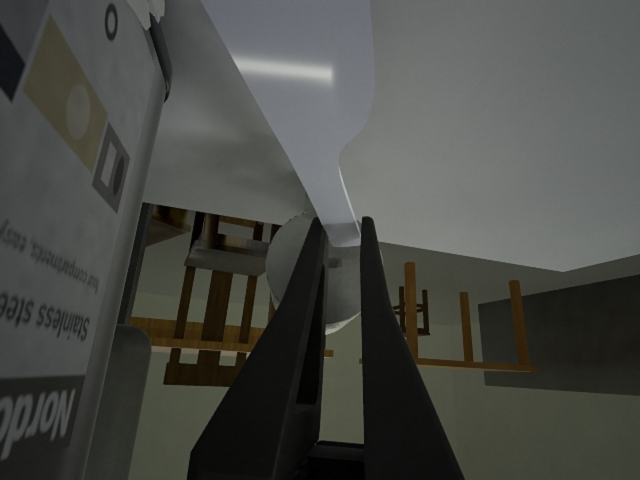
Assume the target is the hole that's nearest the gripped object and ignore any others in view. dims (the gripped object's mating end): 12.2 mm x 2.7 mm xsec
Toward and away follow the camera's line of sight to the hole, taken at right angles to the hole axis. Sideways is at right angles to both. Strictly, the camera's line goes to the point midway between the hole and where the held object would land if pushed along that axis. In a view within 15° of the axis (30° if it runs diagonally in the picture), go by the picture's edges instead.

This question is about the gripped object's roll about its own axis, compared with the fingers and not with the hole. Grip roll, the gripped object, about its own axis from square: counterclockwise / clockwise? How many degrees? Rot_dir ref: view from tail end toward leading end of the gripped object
Counterclockwise, 5 degrees
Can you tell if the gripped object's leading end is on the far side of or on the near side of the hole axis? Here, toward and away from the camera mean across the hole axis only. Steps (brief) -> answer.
Leading end at (347, 244), hole at (325, 263)
Gap along the axis ≈ 7.6 mm
Pushed straight in, it lands at (345, 250)
Its miss has a component of 19.9 px to the far side
Scale that way ≈ 2.23 px/mm
Offset = 19.9 / 2.23 = 8.9 mm
Answer: Far side
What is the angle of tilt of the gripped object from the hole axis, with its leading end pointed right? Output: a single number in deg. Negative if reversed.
9
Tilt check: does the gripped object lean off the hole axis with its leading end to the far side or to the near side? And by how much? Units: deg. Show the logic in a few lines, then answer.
Leading end at (347, 244)
50 mm back along its center line: (336, 205)
If it were straight, that would be at (372, 190)
The difference has a component of 25.3 px to the near side
At about 3.14 px/mm, that's 25.3 / 3.14 = 8.1 mm
Its tail end leans asin(8.1 / 50) = 9° that way, so its leading end points to the far side
Answer: Far side, 9 degrees
